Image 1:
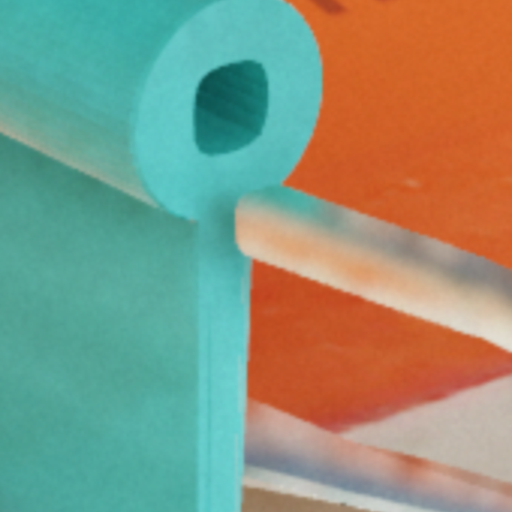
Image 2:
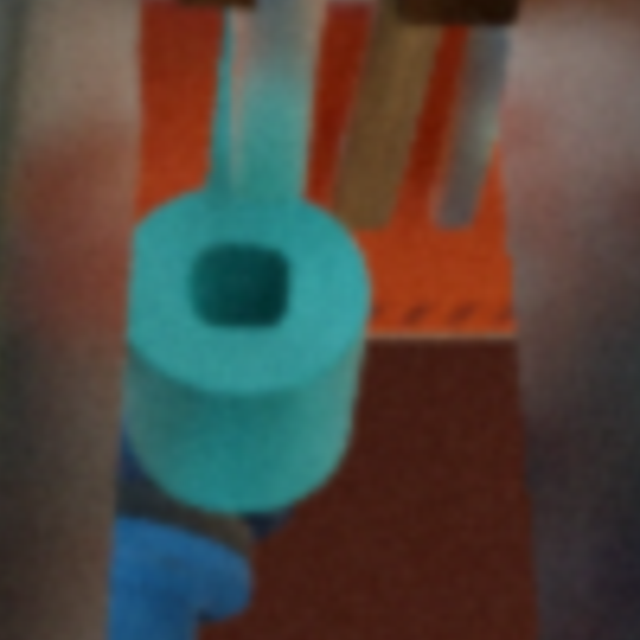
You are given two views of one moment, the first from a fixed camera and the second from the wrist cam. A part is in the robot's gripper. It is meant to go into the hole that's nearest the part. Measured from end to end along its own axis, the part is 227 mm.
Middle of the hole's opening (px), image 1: (230, 107)
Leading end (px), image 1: (257, 217)
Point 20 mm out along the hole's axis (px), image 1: (400, 186)
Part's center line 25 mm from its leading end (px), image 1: (471, 294)
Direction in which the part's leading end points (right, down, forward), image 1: [-0.68, -0.22, 0.70]
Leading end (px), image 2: (268, 176)
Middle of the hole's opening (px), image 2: (240, 286)
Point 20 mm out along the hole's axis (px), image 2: (242, 160)
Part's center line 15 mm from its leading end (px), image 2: (274, 88)
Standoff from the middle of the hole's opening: 5.4 mm
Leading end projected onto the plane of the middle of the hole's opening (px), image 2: (266, 209)
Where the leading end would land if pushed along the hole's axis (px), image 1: (212, 196)
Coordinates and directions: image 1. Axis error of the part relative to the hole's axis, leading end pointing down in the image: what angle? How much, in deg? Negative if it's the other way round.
4
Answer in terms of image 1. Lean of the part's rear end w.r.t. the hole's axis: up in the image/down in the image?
Up
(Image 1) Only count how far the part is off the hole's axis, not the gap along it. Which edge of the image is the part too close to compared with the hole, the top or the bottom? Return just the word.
bottom
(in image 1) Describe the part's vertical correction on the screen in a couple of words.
Move it up
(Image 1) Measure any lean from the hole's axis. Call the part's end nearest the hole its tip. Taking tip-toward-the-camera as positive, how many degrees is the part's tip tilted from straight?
-3 degrees
